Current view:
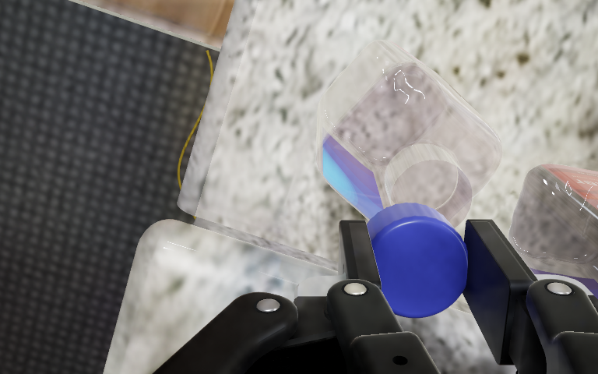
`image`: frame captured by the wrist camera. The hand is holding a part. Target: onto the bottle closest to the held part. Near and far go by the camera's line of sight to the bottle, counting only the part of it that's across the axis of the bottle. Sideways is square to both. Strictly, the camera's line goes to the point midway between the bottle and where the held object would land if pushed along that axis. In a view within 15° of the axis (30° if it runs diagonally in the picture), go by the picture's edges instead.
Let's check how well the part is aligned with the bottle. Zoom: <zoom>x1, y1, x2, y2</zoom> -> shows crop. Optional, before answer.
<zoom>260, 90, 520, 350</zoom>
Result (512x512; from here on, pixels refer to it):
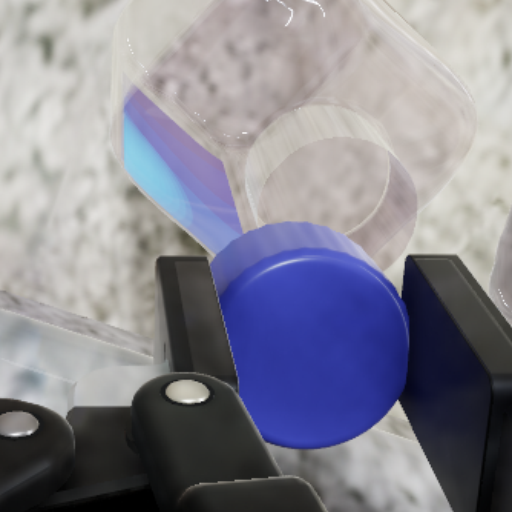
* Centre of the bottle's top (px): [336, 214]
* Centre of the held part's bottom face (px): [290, 318]
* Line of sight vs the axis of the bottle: 22°
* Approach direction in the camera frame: [0.03, -0.31, 0.95]
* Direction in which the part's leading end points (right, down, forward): [0.01, -0.19, 0.98]
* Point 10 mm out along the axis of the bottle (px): [348, 235]
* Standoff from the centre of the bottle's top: 11.9 mm
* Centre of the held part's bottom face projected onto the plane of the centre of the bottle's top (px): [280, 288]

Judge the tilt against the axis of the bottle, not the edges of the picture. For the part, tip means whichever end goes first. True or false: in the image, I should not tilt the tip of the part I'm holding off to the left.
True

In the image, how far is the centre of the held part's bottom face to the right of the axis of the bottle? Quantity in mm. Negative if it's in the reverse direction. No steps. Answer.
-13.0

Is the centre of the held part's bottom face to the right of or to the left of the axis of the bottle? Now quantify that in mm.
13.0 mm left

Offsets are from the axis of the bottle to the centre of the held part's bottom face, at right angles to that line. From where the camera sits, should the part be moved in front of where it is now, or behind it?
in front

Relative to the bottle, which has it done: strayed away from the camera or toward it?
away

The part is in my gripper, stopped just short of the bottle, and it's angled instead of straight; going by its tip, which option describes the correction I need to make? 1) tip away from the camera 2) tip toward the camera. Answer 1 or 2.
2

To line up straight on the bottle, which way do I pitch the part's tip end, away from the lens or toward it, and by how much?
Toward the lens, 6°
